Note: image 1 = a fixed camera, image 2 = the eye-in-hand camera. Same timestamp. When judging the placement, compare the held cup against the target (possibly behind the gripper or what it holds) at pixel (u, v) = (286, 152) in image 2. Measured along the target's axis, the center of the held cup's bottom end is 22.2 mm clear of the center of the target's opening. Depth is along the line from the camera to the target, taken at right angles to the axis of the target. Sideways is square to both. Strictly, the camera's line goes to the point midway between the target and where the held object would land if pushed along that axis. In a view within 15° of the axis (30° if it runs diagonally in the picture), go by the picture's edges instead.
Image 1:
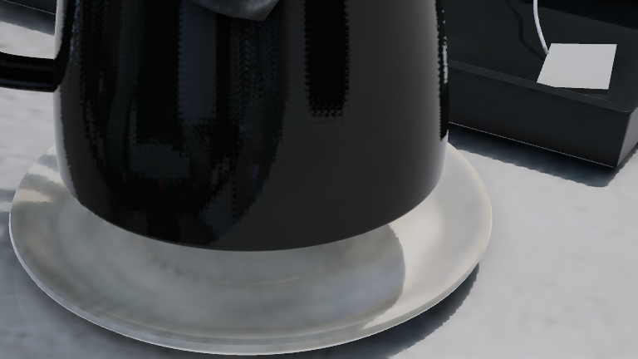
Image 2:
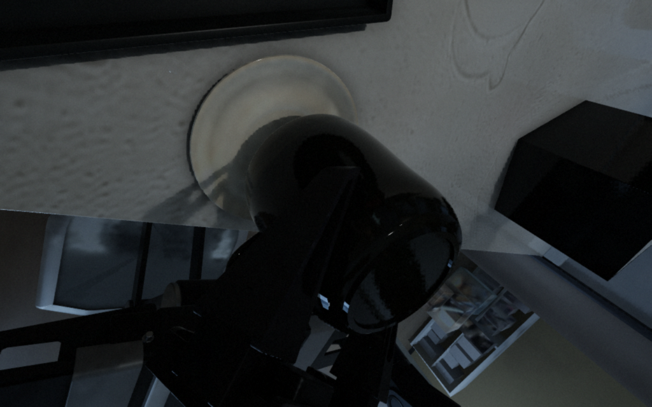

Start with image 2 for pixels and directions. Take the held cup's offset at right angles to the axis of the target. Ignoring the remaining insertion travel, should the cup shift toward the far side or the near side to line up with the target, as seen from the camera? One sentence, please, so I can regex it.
It should shift toward the near side.
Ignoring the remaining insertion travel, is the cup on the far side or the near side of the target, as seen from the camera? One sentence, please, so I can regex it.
It is on the far side.
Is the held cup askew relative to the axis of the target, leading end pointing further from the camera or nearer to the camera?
Further
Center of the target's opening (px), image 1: [251, 203]
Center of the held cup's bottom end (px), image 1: [252, 157]
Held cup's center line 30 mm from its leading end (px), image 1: [250, 37]
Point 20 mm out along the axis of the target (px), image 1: [250, 131]
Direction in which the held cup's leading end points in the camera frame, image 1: [-0.01, 0.88, 0.47]
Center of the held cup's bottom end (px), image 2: [312, 181]
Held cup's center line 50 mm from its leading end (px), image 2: [352, 225]
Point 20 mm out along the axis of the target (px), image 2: [298, 166]
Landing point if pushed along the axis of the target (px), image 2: [299, 165]
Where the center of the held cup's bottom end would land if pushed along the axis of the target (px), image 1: [253, 239]
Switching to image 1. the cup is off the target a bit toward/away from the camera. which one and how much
toward, 15.6 mm
